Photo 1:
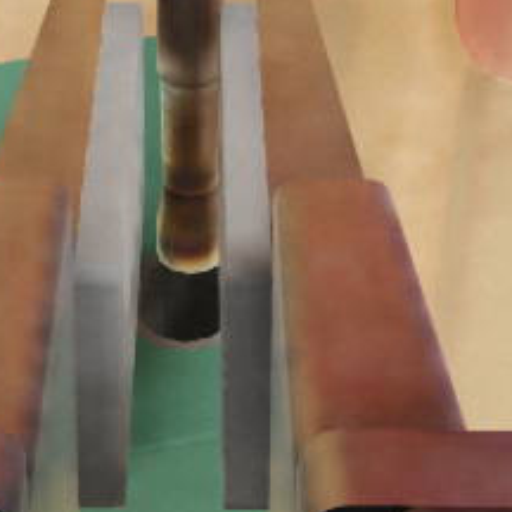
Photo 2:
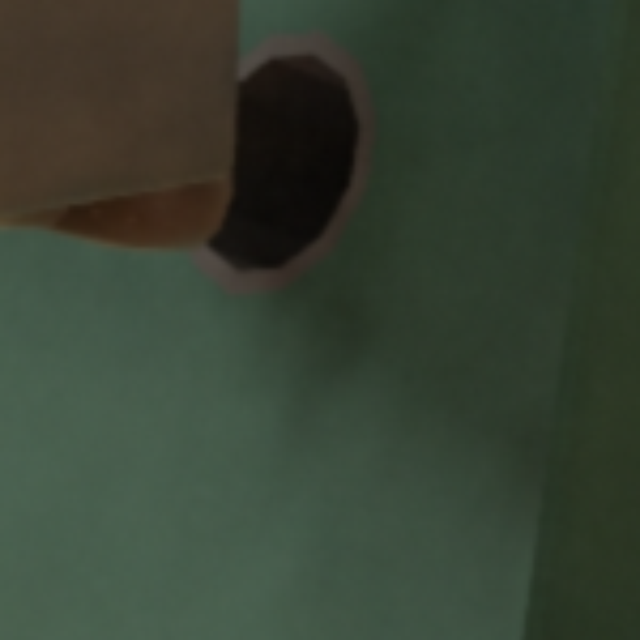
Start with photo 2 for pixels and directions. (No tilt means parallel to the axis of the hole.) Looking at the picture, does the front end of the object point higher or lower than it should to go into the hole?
higher
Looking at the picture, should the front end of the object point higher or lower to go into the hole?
lower
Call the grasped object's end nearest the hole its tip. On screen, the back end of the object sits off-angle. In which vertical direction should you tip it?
Up
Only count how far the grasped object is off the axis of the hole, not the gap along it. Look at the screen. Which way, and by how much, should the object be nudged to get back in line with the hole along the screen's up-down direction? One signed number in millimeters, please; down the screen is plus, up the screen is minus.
-2.0 mm
